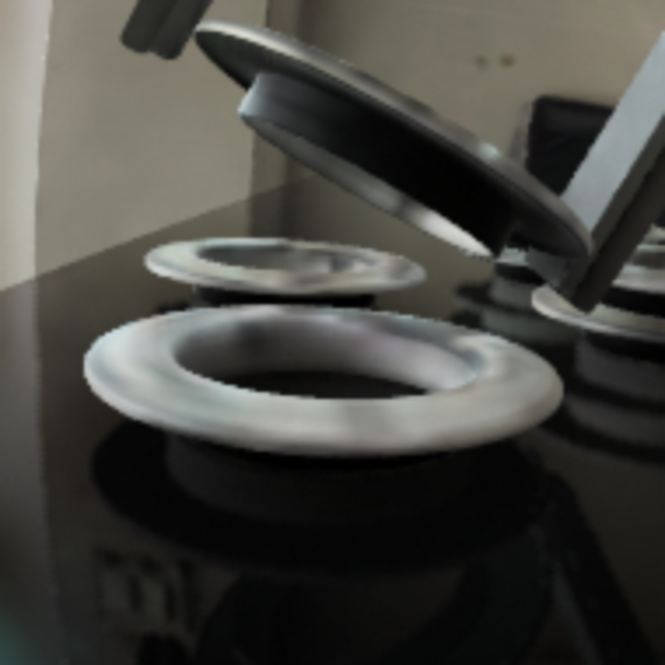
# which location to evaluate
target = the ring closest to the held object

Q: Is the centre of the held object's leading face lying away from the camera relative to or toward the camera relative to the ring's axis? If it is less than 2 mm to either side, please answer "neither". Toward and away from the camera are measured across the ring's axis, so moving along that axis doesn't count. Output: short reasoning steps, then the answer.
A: Lower end at (365, 188), ring at (324, 347)
Gap along the axis ≈ 21.6 mm
Pushed straight on, it lands at (355, 334)
Its miss has a component of 15.4 px away from the camera
Scale that way ≈ 1.67 px/mm
Offset = 15.4 / 1.67 = 9.2 mm
Answer: away

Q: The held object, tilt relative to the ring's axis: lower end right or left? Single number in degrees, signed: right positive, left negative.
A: -25

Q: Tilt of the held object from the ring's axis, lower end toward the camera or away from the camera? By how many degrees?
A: 9° toward

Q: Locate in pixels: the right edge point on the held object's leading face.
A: (495, 261)

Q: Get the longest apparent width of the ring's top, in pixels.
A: 461

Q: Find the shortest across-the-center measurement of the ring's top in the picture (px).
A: 122

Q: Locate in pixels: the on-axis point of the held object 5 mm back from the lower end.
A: (382, 159)

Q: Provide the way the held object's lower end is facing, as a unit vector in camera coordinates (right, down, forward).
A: [-0.47, 0.88, -0.11]

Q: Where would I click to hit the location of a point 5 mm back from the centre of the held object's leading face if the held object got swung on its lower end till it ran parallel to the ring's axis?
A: (368, 154)
